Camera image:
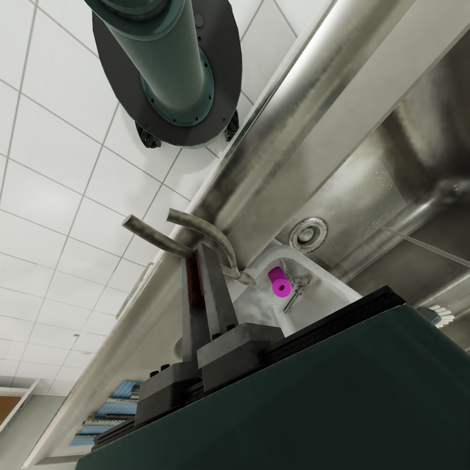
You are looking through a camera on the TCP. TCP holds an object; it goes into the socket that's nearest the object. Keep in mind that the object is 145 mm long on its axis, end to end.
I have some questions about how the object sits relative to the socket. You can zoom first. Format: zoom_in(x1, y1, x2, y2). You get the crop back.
zoom_in(210, 230, 310, 330)
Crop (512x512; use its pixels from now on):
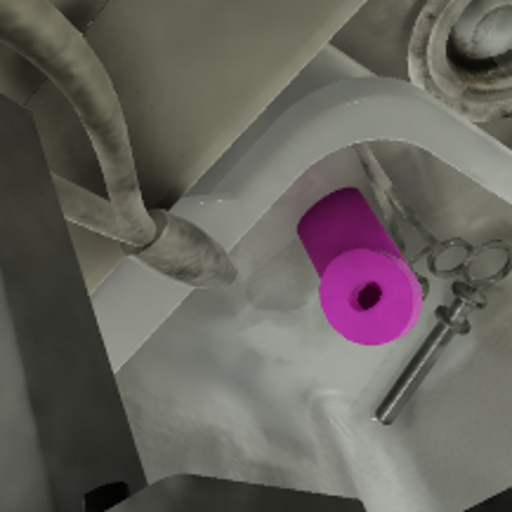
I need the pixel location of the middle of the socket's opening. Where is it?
[364, 296]
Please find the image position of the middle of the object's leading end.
[225, 276]
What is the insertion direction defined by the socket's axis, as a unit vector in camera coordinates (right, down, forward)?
[0.48, 0.28, 0.83]
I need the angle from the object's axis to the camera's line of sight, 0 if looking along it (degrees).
33°
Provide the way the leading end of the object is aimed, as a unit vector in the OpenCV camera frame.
[0.58, 0.49, 0.65]
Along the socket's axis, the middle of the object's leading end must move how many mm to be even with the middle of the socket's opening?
Can't tell exactly when looking along the axis: probably 128 to 161 mm. A side view would help.
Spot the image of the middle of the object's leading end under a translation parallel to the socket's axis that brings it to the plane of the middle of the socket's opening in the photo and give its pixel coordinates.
[362, 279]
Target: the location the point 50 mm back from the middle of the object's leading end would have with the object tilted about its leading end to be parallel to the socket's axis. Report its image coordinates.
[121, 274]
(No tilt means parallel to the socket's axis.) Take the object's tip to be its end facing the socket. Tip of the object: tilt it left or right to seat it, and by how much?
Left by 7°
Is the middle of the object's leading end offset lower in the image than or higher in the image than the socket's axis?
Higher
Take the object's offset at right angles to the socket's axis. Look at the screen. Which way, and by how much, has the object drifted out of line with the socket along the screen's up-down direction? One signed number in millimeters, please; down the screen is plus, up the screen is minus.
-6.0 mm
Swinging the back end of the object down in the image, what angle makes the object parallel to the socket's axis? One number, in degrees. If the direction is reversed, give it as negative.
14
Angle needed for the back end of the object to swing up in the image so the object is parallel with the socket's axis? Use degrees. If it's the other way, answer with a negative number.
-14
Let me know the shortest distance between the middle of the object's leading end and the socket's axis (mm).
6.0 mm
